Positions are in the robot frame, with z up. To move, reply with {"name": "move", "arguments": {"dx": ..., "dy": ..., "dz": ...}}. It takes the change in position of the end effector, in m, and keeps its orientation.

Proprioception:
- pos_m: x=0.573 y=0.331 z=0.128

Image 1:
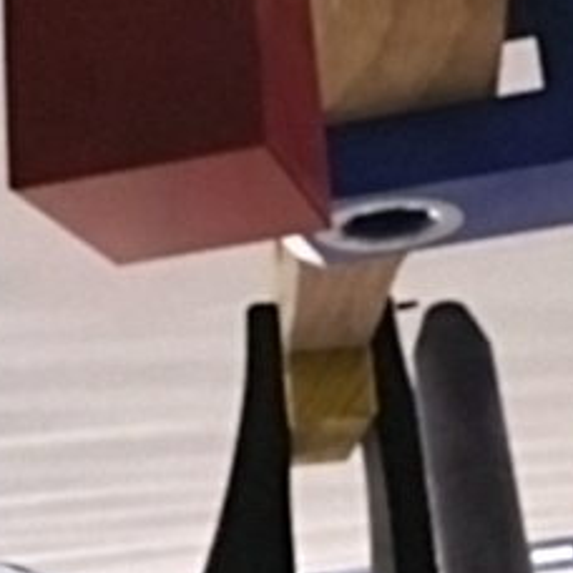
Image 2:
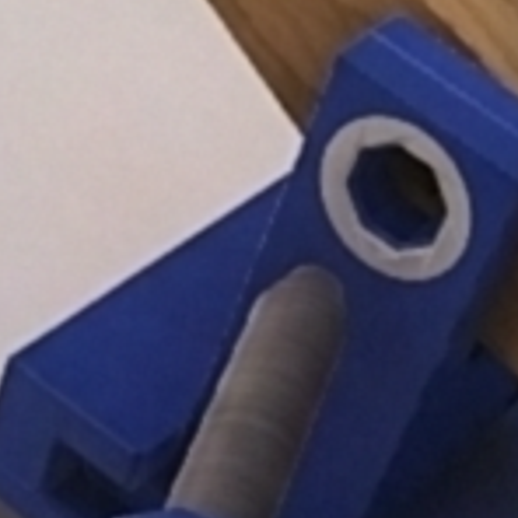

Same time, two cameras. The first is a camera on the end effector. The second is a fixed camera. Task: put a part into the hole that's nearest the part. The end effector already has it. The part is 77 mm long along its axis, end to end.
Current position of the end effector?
x=0.573 y=0.331 z=0.128
